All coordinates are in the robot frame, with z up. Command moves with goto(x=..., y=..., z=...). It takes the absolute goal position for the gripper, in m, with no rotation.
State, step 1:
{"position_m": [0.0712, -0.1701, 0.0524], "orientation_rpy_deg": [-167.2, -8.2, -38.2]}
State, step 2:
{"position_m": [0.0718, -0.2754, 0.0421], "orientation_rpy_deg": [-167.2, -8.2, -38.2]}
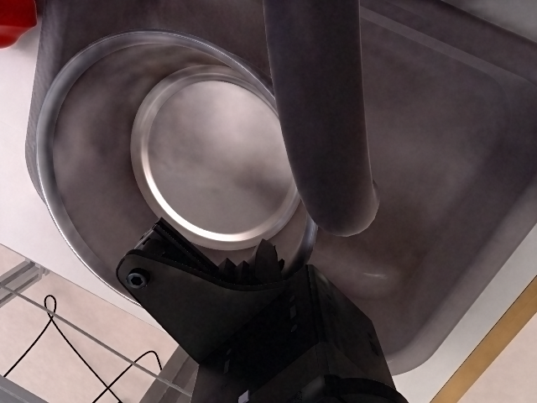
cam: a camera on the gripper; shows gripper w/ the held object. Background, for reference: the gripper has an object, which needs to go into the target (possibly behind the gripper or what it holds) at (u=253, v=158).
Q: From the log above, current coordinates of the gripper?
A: [0.0718, -0.2754, 0.0421]
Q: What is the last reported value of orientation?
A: [-167.2, -8.2, -38.2]
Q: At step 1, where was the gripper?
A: [0.0712, -0.1701, 0.0524]
